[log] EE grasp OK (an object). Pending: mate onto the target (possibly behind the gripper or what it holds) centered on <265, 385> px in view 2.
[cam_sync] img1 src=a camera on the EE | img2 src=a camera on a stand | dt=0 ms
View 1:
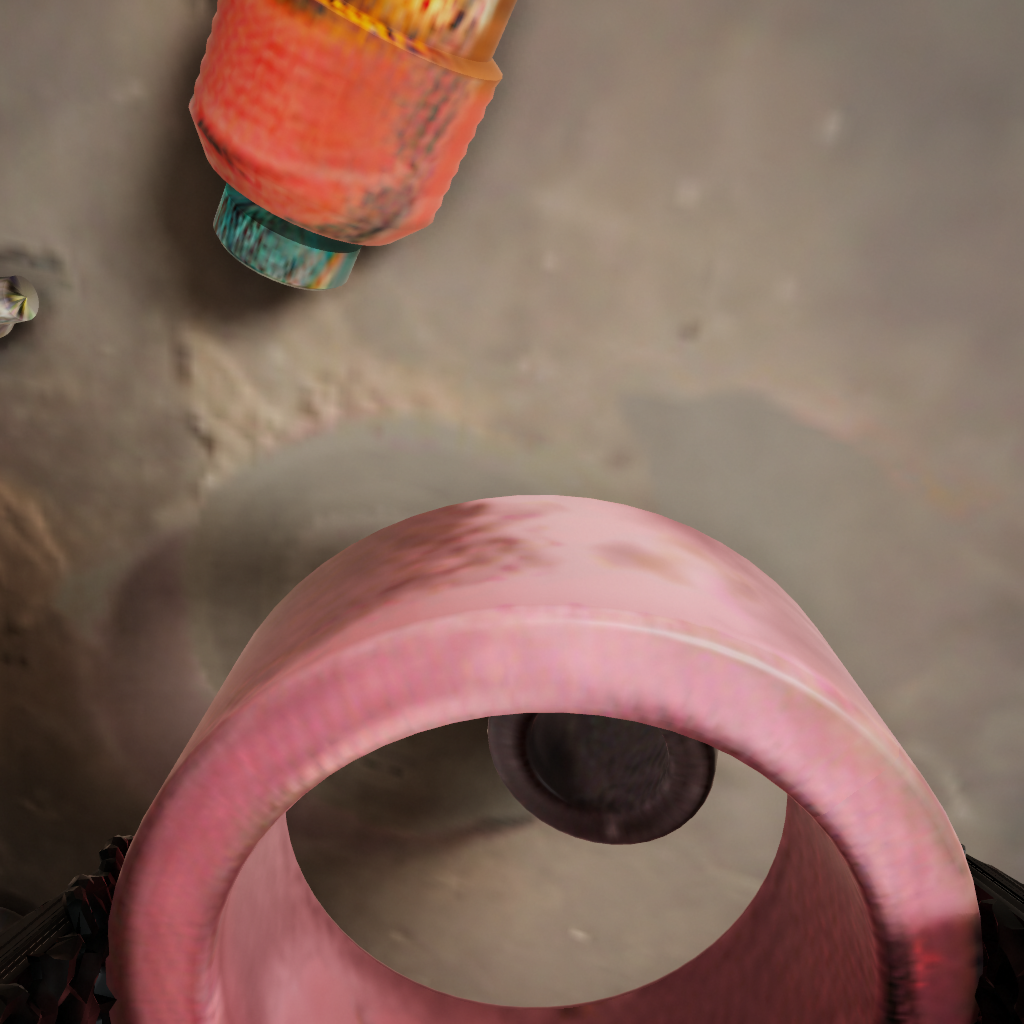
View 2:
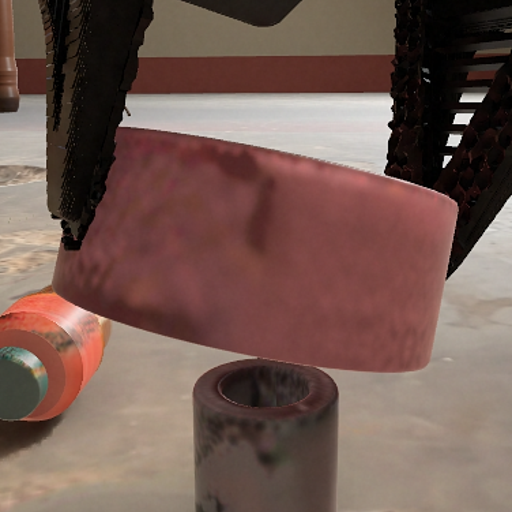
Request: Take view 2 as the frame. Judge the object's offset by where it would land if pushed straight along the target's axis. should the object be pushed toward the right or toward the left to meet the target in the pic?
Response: toward the right

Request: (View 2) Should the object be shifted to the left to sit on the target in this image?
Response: No

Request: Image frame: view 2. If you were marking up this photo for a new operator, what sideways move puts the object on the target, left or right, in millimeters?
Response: Right, 4.8 mm

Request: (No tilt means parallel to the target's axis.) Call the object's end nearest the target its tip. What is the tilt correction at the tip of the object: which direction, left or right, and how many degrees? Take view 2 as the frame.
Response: Right, 11.8°

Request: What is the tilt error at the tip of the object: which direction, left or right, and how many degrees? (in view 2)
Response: Left, 11.8°

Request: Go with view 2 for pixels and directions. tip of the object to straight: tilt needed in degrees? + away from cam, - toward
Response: +12.4°
